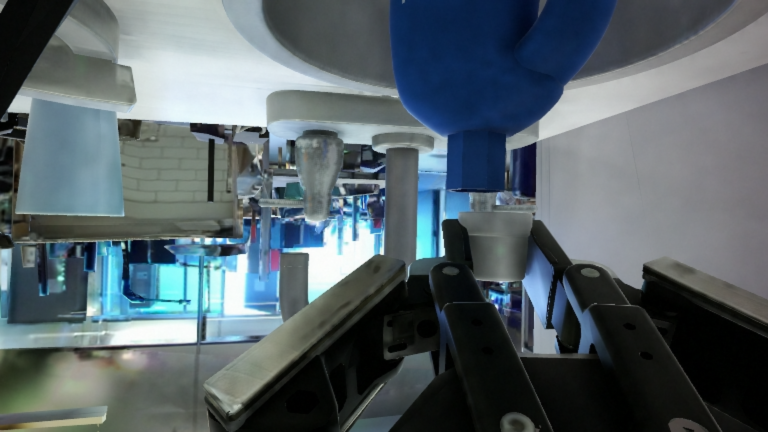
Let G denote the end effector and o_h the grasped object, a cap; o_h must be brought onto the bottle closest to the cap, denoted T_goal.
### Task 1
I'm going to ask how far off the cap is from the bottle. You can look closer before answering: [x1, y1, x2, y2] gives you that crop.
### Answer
[430, 120, 600, 290]
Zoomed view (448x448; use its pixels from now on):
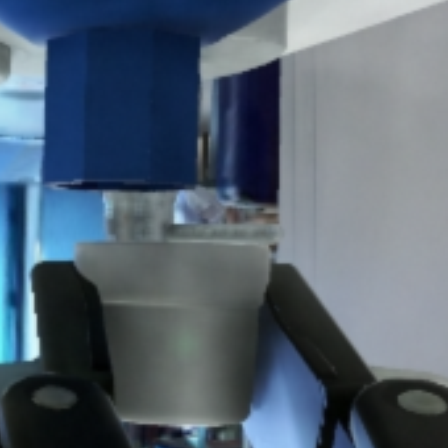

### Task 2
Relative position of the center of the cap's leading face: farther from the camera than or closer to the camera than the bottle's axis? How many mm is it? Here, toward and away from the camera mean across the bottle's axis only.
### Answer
Unclear from this view: probably between 4.0 mm farther and 22.0 mm farther. I'd look again from closer, or from another side.

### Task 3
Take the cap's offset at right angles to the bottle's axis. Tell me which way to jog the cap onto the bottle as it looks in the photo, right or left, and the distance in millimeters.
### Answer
Left, 6.6 millimeters

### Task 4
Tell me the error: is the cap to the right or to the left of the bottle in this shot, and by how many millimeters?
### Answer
To the right, 6.6 millimeters

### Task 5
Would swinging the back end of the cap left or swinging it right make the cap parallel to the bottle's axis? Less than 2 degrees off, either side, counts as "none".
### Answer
none
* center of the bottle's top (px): [120, 187]
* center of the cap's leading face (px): [170, 244]
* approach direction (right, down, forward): [0.02, -1.00, 0.02]
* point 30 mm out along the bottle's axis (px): [115, 423]

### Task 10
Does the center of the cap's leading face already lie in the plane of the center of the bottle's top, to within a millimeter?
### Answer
no
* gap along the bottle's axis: 6.8 mm
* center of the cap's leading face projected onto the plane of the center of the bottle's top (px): [171, 193]
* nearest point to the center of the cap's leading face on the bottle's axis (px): [119, 241]
